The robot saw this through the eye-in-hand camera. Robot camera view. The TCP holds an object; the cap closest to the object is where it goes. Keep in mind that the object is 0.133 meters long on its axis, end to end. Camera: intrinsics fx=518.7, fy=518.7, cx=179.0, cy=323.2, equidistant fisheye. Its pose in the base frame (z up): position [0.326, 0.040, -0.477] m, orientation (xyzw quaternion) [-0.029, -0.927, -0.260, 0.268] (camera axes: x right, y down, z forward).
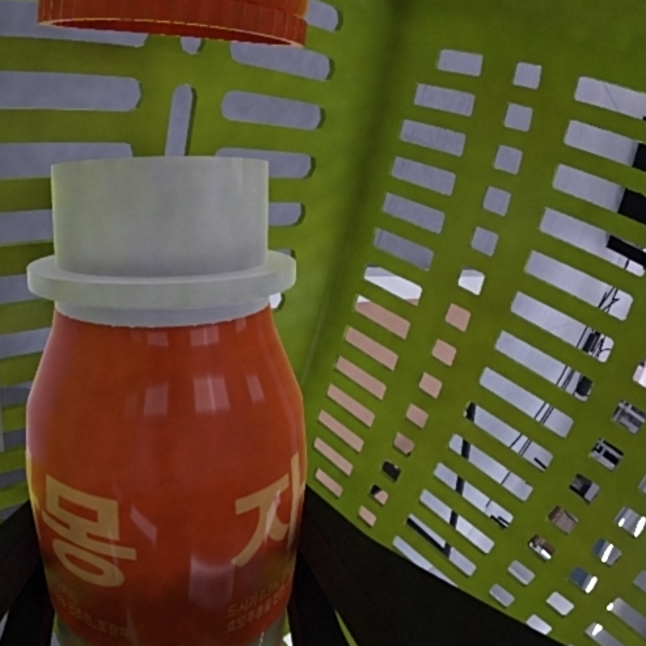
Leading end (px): [159, 162]
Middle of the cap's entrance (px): [171, 30]
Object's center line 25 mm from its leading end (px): [162, 315]
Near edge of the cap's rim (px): [172, 22]
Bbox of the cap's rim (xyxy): [50, 19, 290, 45]
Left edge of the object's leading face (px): [53, 166]
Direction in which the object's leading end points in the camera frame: [-0.01, -0.96, -0.27]
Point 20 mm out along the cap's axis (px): [159, 156]
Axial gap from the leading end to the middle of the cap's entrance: 21 mm
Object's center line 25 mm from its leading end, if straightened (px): [148, 302]
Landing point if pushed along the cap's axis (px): [171, 30]
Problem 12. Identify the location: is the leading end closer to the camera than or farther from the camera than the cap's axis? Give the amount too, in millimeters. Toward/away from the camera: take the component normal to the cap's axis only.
Hard to tell from this view: somewhere between 3 mm closer and 14 mm farther. I'd look again from closer, or from another side.
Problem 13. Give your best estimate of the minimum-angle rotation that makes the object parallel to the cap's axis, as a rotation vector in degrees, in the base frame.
[-15, 0, 2]
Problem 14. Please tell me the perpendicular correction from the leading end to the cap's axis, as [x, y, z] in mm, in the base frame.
[0.1, 0.0, 0.2]
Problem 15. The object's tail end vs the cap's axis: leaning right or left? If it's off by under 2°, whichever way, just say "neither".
Right
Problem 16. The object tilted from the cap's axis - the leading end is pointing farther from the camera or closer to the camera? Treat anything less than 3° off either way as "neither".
Farther
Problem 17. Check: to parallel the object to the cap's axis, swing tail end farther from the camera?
Yes
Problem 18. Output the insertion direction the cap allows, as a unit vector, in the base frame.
[-0.01, -1.00, -0.01]
